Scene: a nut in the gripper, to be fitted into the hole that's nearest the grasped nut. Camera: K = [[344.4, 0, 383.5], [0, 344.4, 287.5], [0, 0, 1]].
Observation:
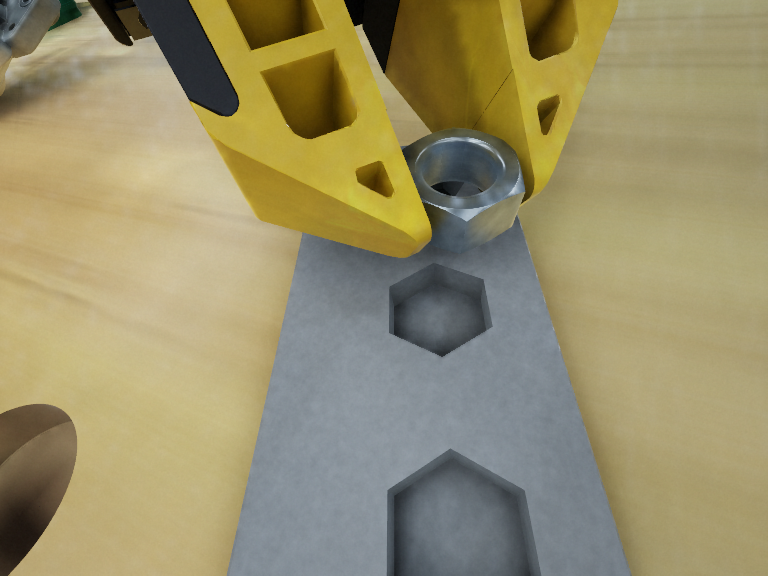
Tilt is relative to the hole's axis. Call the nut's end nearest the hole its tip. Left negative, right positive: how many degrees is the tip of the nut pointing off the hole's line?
-5°
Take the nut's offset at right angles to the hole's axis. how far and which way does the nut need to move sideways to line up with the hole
4 mm left
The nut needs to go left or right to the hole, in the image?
Left
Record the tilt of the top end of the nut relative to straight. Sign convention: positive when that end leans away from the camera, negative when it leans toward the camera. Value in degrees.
-6°
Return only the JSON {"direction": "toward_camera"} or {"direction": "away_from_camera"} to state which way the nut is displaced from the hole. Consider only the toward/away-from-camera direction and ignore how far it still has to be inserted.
{"direction": "away_from_camera"}
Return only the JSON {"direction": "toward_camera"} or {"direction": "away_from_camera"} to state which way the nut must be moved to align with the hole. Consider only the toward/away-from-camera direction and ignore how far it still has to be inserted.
{"direction": "toward_camera"}
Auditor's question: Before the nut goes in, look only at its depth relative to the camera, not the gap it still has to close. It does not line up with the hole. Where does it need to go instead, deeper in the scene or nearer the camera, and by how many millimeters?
Nearer the camera, 12 mm
